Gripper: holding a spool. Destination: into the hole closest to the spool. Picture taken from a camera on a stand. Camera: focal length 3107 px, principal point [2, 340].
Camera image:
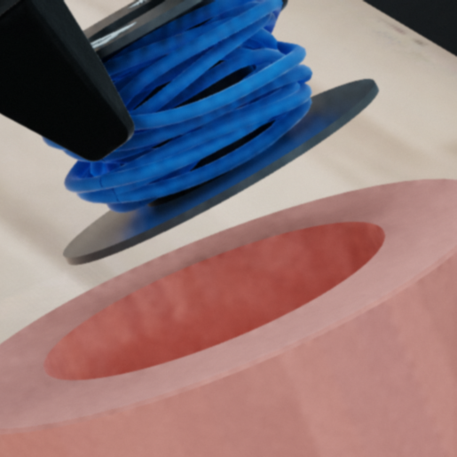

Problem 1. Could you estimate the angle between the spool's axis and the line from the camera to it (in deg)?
83

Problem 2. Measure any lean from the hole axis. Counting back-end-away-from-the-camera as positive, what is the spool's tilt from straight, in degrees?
4 degrees

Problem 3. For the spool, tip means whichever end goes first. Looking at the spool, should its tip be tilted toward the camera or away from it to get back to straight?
away

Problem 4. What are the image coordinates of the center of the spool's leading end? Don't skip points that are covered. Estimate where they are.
[221, 175]

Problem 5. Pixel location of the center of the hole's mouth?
[212, 299]

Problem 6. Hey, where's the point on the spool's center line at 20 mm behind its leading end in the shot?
[172, 88]

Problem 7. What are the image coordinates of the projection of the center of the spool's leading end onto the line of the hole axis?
[174, 206]

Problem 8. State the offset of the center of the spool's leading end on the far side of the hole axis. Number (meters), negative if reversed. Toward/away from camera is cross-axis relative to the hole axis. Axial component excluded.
0.0117

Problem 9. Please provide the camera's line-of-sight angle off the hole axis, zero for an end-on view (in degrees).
77

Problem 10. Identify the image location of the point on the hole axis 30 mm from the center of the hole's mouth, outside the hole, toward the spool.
[156, 160]

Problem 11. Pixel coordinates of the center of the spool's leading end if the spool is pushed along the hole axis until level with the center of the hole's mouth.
[258, 266]

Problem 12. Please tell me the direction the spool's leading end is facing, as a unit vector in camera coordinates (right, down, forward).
[0.49, 0.86, 0.14]

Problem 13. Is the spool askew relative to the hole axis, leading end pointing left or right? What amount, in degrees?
7° right

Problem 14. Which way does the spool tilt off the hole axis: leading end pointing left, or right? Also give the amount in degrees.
7° right

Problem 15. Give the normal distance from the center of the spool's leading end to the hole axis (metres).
0.0160
